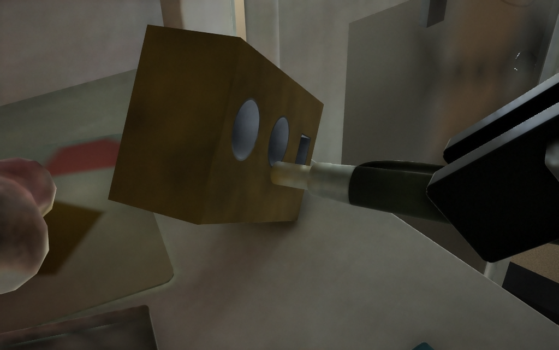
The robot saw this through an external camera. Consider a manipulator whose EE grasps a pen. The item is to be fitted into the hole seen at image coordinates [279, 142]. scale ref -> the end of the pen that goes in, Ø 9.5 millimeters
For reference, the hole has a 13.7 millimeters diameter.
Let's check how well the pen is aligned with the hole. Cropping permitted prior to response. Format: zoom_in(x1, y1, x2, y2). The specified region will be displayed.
zoom_in(230, 60, 430, 260)
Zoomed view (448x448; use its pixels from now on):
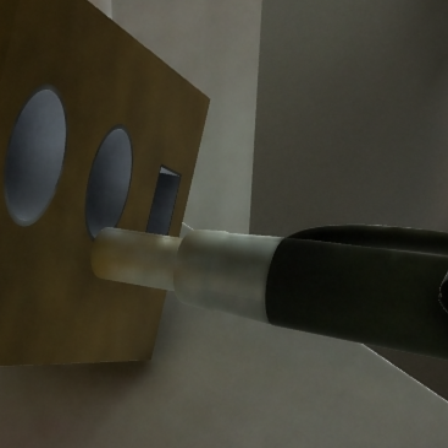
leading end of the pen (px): [101, 252]
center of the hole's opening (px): [110, 184]
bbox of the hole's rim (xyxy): [87, 128, 131, 239]
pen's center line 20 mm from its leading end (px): [261, 278]
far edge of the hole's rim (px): [128, 189]
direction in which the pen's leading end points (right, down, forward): [-0.89, -0.15, 0.44]
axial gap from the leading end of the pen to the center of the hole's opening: 2 mm
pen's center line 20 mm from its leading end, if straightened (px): [264, 289]
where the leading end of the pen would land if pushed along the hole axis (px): [84, 248]
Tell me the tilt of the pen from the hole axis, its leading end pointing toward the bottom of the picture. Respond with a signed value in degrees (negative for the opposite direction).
3
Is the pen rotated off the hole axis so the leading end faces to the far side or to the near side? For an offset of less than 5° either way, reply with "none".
far side
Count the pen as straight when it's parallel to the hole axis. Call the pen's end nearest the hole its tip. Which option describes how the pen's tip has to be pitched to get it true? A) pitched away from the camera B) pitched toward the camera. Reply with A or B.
B
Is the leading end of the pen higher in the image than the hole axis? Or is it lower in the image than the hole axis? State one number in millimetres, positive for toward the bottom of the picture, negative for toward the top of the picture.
8
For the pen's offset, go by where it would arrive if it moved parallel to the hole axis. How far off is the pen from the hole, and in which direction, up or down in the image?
8 mm down
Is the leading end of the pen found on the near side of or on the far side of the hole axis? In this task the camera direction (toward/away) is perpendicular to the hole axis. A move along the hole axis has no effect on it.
near side
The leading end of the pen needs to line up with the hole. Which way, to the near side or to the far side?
far side
